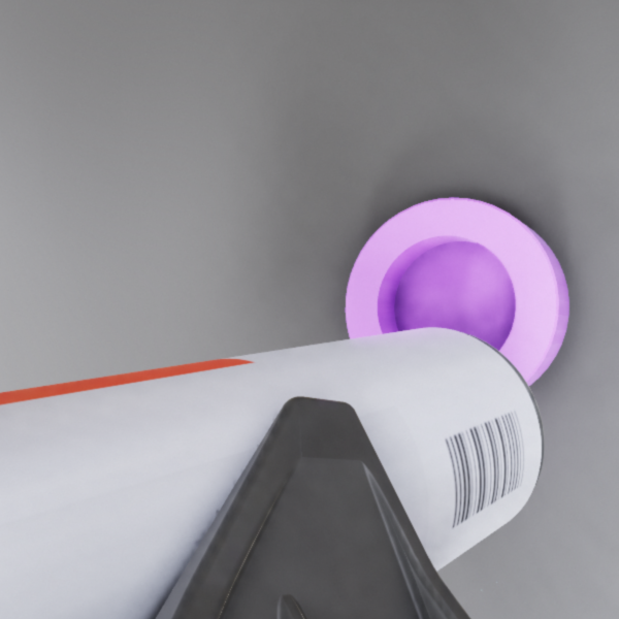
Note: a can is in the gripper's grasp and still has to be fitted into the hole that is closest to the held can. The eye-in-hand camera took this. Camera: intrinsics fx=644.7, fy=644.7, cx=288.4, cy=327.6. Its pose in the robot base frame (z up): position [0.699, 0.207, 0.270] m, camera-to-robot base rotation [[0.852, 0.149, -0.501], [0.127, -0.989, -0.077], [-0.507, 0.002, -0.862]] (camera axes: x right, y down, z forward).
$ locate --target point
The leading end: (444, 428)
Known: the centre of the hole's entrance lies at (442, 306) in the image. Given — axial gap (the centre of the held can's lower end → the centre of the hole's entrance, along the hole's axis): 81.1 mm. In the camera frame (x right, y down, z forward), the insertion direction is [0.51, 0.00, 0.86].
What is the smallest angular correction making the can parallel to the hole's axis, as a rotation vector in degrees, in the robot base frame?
[-6, 12, 0]
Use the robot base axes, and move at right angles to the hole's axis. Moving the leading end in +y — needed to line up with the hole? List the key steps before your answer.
Move right ≈ -25.5 mm, along [0.99, 0.15, 0.00]
Move down in the image ≈ -33.8 mm, along [0.15, -0.99, 0.00]
y: -25.5 × 0.15 + -33.8 × -0.99 = 29.6 mm
=> yes
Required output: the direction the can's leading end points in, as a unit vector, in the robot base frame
[0.20, 0.11, -0.97]
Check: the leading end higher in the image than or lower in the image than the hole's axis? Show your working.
Leading end at (444, 428), hole at (442, 306)
Gap along the axis ≈ 81.1 mm
Pushed straight in, it lands at (511, 398)
Its miss has a component of 90.8 px down in the image
Scale that way ≈ 2.69 px/mm
Offset = 90.8 / 2.69 = 33.8 mm
=> lower
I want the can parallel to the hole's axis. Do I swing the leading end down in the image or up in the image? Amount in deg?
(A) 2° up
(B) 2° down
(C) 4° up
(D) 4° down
D
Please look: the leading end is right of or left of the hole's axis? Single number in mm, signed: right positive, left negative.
+25.5
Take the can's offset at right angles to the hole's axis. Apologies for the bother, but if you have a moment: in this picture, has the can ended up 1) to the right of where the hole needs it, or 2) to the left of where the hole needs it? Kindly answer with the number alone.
1
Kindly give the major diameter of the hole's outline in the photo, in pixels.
141 px
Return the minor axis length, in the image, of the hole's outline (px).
137 px
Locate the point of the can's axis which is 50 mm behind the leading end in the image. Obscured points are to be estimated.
(316, 477)
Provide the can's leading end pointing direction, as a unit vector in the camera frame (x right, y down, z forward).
[0.68, -0.08, 0.73]
